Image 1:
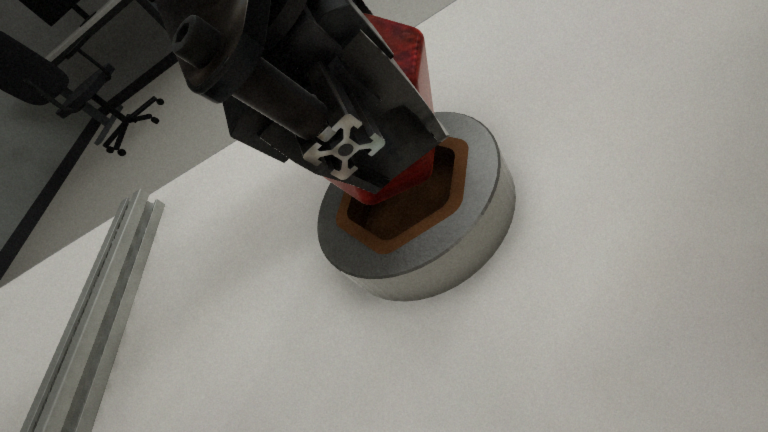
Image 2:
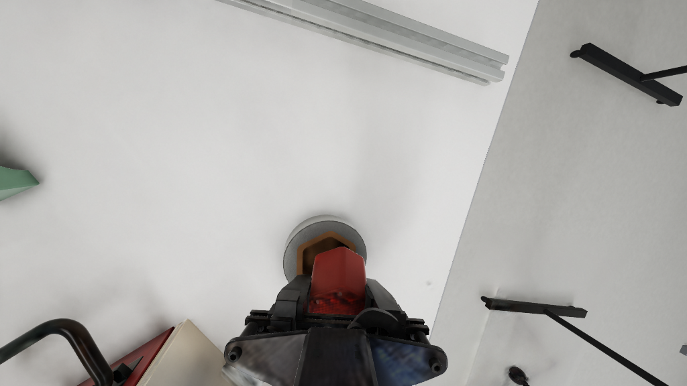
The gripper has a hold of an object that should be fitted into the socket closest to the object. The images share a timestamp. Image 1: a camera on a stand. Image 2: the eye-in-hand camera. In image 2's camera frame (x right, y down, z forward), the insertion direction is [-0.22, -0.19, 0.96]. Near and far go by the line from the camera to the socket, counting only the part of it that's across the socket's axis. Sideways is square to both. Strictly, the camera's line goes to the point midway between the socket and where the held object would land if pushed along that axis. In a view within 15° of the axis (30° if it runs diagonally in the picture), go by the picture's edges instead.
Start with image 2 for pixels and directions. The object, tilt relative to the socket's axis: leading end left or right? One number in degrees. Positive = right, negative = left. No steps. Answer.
17
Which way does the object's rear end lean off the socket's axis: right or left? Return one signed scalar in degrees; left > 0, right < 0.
17
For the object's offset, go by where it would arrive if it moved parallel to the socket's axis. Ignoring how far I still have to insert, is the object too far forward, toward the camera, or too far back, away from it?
It's too far back.
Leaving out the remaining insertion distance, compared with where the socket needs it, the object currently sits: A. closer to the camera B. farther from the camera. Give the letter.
B
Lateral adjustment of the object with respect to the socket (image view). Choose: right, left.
Left
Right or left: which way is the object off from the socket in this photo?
It's off to the right.
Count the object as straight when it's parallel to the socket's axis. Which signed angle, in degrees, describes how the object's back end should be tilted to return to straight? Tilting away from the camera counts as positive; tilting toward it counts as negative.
-10°
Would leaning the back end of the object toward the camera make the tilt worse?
No
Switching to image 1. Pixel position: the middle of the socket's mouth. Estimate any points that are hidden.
(398, 185)
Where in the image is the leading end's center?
(379, 155)
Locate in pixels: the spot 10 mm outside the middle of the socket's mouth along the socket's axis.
(384, 167)
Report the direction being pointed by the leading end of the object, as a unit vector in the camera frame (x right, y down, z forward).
[0.20, 0.52, 0.83]
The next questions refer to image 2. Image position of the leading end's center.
(339, 265)
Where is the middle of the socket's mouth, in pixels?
(326, 261)
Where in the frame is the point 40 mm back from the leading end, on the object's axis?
(337, 309)
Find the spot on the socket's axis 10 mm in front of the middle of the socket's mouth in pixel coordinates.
(328, 267)
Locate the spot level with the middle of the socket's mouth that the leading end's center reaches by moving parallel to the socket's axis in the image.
(337, 260)
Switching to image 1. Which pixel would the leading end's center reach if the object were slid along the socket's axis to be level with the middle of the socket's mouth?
(391, 171)
